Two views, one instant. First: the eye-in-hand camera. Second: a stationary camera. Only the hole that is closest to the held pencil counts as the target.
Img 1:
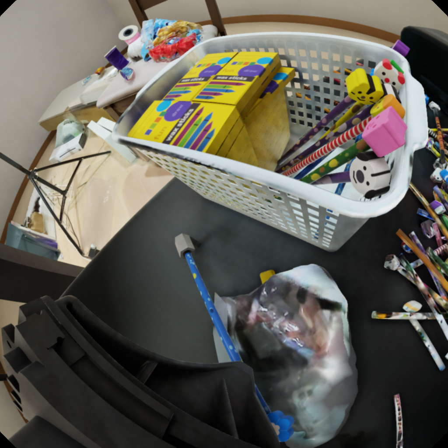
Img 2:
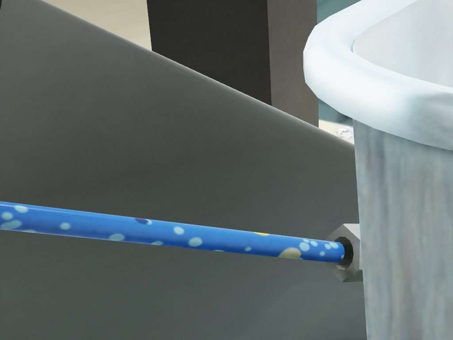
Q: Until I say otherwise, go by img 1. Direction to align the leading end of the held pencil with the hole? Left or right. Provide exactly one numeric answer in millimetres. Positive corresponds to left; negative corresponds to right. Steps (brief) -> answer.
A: Leading end at [188, 254], hole at [187, 253]
Gap along the axis ≈ 2.1 mm
Pushed straight in, it lands at [187, 253]
Its miss has a component of 0.2 px left
Scale that way ≈ 0.9 px/mm
Offset = 0.2 / 0.9 = 0.2 mm
=> -0.2
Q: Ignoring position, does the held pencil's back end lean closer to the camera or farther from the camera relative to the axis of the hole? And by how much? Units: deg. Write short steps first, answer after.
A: If it were straight, the held pencil would be seen about 47° from end-on
It's seen about 40° from end-on
Its back end leans 47 - 40 = 7° closer to the camera, so its leading end points farther from the camera
=> 7° closer
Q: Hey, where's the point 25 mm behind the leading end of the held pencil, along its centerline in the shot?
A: [194, 269]
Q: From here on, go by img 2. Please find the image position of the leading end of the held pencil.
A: [337, 252]
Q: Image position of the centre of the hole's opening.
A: [342, 253]
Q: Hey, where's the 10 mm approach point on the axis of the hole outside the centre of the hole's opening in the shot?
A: [319, 253]
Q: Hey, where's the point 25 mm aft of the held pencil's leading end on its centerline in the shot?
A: [282, 246]
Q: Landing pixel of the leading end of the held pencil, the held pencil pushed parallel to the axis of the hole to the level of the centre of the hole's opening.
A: [341, 252]
